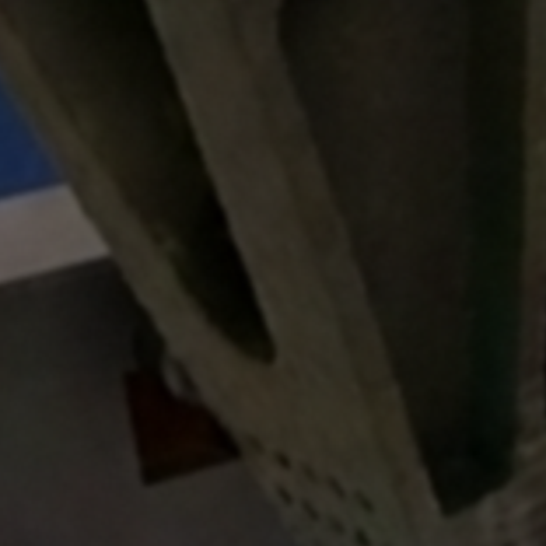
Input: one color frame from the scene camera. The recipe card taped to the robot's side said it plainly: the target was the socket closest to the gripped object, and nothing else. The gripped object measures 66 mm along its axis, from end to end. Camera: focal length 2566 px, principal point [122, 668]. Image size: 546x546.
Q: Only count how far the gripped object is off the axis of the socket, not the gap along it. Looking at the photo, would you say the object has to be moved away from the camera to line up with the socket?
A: Yes
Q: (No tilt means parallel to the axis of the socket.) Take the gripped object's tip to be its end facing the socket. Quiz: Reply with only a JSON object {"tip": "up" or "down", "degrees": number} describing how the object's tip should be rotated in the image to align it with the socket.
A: {"tip": "down", "degrees": 9}
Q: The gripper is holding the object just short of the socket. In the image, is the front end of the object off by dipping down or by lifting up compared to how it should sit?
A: up
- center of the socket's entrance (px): [184, 416]
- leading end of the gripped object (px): [174, 332]
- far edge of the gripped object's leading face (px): [216, 344]
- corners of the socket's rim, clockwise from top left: [121, 374], [226, 344], [246, 456], [143, 487]
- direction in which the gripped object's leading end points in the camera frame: [-0.41, -0.39, 0.82]
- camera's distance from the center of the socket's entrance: 20.8 cm
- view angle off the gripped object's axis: 31 degrees
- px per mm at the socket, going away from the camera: 11.2
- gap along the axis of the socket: 1 mm
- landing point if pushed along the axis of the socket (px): [169, 331]
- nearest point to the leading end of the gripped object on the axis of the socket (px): [190, 417]
